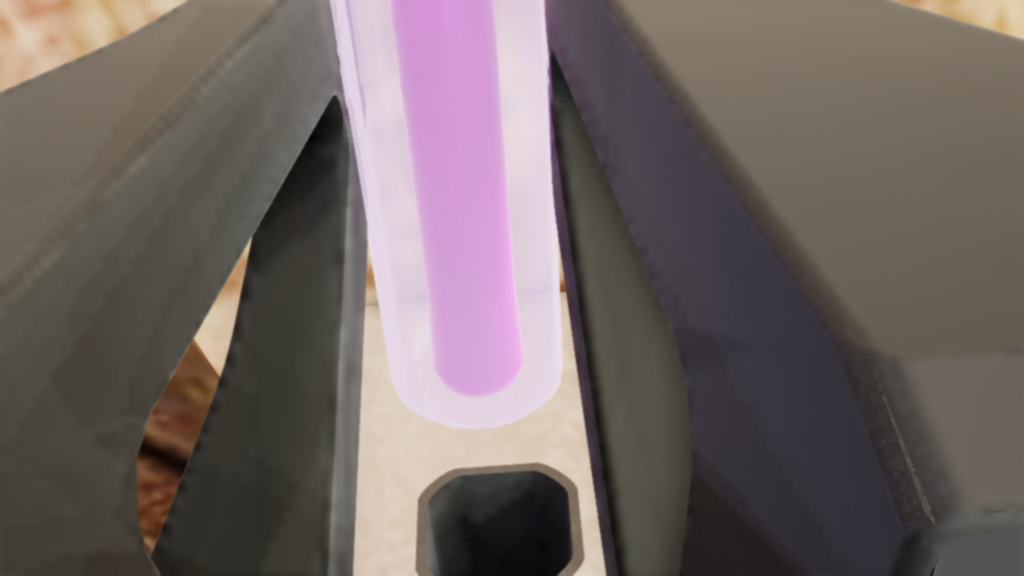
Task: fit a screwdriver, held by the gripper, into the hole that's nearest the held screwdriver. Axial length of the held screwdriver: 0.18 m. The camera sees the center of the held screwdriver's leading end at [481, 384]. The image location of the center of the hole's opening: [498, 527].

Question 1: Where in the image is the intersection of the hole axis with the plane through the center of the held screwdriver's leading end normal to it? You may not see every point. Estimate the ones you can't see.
[478, 351]
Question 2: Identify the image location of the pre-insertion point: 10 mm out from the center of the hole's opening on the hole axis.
[492, 471]
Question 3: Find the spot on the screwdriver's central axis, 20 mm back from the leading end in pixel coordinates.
[464, 220]
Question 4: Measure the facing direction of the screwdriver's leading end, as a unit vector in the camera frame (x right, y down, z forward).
[0.06, 0.78, 0.63]
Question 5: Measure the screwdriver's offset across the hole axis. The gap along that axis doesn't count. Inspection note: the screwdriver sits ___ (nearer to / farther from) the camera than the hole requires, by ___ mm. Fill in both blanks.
Nearer to, 5 mm
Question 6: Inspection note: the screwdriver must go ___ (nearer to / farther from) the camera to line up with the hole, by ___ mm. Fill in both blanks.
Farther from, 5 mm
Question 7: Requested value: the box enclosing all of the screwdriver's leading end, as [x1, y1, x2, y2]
[407, 335, 554, 438]
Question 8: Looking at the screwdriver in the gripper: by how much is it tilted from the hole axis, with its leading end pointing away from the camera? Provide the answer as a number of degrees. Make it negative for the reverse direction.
-1
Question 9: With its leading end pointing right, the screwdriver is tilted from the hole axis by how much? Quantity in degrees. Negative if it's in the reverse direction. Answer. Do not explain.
-1
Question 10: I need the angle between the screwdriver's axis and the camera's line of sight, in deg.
47
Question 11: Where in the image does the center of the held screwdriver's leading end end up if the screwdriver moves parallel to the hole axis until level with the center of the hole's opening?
[501, 561]
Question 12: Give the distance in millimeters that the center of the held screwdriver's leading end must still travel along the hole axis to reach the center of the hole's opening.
28 mm
